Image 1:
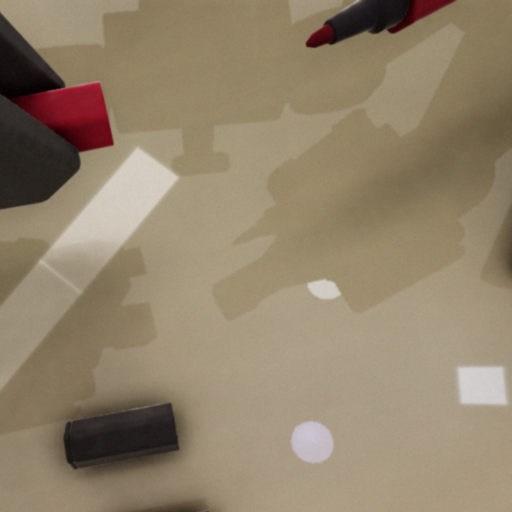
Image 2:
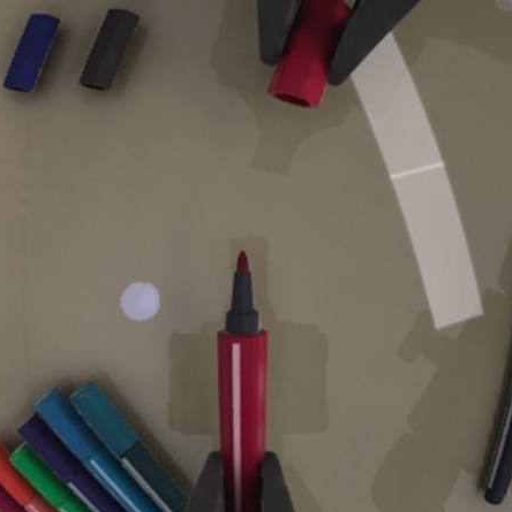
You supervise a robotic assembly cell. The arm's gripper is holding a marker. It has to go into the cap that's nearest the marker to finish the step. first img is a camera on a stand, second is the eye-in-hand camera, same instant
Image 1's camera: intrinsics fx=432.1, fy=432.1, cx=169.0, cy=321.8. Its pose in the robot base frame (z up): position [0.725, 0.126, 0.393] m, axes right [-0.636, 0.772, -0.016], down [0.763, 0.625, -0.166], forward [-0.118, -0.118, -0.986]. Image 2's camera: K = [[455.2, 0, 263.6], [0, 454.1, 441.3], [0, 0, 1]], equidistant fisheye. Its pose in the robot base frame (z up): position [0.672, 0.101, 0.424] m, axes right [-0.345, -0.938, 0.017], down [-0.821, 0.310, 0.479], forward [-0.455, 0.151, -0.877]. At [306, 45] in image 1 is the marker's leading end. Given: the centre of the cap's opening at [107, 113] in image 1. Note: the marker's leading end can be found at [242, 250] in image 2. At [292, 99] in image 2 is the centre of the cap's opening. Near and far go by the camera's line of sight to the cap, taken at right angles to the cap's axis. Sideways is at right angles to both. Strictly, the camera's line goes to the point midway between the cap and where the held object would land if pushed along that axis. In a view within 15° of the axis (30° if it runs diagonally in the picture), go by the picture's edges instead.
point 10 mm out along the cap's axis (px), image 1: [161, 102]
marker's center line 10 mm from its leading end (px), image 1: [355, 19]
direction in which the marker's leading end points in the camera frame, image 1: [-0.87, 0.49, -0.07]
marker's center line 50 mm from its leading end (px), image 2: [243, 460]
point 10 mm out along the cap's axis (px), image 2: [278, 140]
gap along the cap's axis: 35.3 mm
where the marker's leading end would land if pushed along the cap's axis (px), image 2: [295, 92]
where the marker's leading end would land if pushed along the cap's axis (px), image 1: [101, 85]

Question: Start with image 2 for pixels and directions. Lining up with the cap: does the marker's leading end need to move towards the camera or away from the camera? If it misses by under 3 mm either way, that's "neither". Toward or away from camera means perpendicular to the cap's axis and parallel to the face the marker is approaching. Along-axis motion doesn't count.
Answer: away

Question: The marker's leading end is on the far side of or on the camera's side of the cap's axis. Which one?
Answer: camera's side

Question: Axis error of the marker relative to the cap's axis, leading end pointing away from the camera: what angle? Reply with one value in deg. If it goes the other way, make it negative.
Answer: 2

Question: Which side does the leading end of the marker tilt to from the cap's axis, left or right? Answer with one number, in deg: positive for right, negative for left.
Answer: -16

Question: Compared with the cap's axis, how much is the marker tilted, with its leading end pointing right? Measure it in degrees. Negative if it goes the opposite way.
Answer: -16

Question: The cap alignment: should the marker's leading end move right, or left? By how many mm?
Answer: left, 0.1 mm

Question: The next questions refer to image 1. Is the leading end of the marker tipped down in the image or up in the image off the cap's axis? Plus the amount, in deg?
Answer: down, 14 deg
